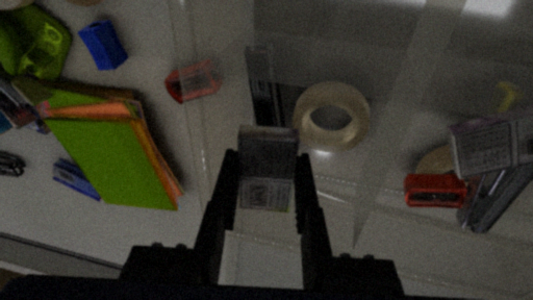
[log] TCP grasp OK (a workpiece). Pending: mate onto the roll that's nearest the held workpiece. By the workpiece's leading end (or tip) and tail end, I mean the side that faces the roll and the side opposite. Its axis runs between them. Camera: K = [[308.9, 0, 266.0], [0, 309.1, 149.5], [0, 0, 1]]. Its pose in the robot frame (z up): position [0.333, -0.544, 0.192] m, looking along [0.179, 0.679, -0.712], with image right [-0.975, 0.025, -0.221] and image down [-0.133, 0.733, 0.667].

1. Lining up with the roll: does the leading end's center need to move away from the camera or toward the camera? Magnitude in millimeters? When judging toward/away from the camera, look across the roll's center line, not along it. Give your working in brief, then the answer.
Leading end at [267, 165], roll at [329, 125]
Gap along the axis ≈ 41.5 mm
Pushed straight on, it lands at [281, 119]
Its miss has a component of 4.0 px away from the camera
Scale that way ≈ 1.27 px/mm
Offset = 4.0 / 1.27 = 3.1 mm
Final answer: toward, 3.1 mm

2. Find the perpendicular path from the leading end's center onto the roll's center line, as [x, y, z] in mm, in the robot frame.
[-30.2, 0.2, 0.0]

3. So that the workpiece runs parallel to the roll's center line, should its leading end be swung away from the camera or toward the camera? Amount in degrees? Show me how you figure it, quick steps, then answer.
Leading end at [267, 165]
10 mm back along its center line: [265, 178]
If it were straight, that would be at [262, 178]
The difference has a component of 0.9 px toward the camera
At about 1.27 px/mm, that's 0.9 / 1.27 = 0.7 mm
Its tail end leans asin(0.7 / 10) = 4° that way, so its leading end points away from the camera
Final answer: toward, 4°

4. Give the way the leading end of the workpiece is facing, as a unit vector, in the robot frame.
[0.16, 0.06, -0.99]

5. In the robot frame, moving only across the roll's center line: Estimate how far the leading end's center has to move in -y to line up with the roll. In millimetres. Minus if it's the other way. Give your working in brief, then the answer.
Move right ≈ 30.1 mm, along [-0.99, 0.11, 0.00]
Move away from the camera ≈ -3.1 mm, along [0.11, 0.99, 0.00]
y: 30.1 × 0.11 + -3.1 × 0.99 = 0.2 mm
Final answer: -0.2

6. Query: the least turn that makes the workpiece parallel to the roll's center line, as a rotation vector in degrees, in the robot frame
[-3, 9, 0]

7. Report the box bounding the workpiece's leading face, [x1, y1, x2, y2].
[240, 123, 299, 199]

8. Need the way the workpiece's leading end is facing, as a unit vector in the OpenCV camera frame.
[0.07, -0.64, 0.77]

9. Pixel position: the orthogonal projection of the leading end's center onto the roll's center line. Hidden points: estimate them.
[323, 173]

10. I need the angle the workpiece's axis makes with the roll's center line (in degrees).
10°

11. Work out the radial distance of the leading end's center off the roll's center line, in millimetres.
30.2 mm
